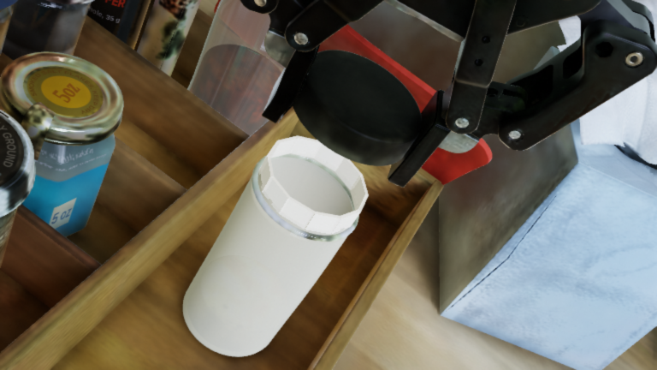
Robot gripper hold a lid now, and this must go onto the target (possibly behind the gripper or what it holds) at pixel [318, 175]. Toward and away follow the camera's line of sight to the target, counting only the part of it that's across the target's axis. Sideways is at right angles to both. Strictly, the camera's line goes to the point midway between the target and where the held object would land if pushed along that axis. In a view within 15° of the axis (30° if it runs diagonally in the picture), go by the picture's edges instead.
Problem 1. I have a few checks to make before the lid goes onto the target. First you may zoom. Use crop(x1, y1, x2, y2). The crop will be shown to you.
crop(220, 30, 450, 260)
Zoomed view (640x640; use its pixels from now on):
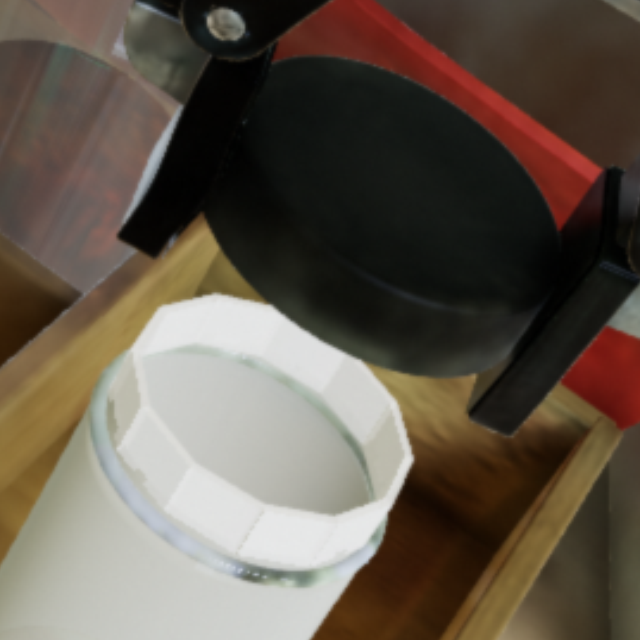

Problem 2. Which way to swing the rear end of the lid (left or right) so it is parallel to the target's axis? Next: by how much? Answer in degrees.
0.8° left

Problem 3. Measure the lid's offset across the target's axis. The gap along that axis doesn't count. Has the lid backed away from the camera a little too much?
Yes
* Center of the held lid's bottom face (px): (362, 245)
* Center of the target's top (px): (274, 403)
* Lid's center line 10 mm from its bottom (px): (395, 193)
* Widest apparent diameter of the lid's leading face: 365 px
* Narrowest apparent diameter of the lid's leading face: 199 px
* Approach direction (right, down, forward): [-0.42, 0.66, 0.62]
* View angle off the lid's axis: 56.8°
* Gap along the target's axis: 27.0 mm
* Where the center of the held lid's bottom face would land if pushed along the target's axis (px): (281, 377)
